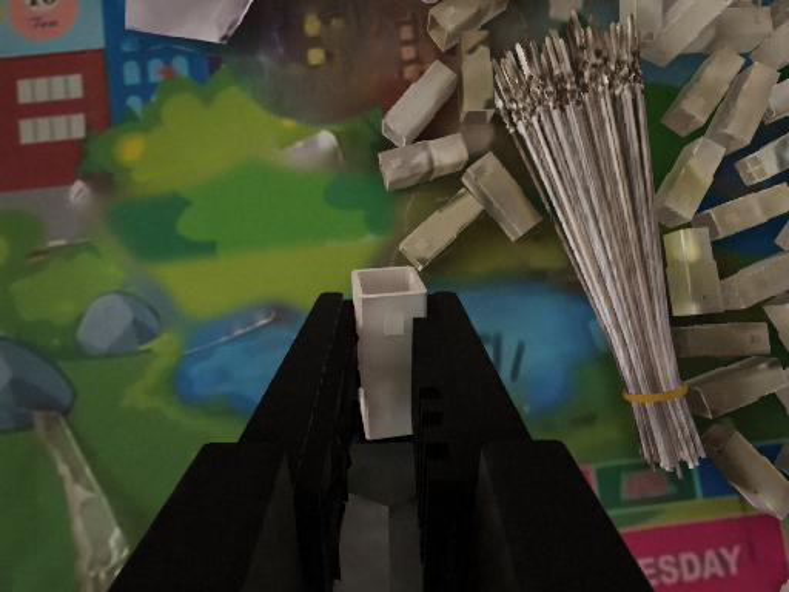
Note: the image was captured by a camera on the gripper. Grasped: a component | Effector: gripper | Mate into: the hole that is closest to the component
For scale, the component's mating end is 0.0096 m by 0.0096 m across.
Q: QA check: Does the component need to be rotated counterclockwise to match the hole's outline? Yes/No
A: No
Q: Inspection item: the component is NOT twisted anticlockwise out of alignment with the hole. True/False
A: False
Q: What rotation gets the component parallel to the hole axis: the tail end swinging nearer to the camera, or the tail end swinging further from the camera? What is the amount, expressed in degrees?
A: 17.2° further
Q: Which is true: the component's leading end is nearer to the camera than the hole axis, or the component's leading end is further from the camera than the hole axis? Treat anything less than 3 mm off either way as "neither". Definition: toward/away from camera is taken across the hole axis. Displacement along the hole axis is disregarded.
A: neither
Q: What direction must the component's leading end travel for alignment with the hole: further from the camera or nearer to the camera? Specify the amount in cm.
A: 0.2 cm further
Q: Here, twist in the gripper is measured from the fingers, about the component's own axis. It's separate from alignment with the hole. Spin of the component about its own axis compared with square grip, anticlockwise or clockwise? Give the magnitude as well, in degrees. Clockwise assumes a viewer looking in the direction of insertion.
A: 10.0° anticlockwise
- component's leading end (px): x=388, y=417
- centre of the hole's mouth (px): x=386, y=425
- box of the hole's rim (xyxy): [350, 410, 423, 443]
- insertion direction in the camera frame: [0.01, 0.99, 0.17]
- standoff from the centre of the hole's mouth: 0.3 cm
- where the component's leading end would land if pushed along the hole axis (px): x=388, y=431
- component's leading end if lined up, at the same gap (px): x=386, y=412
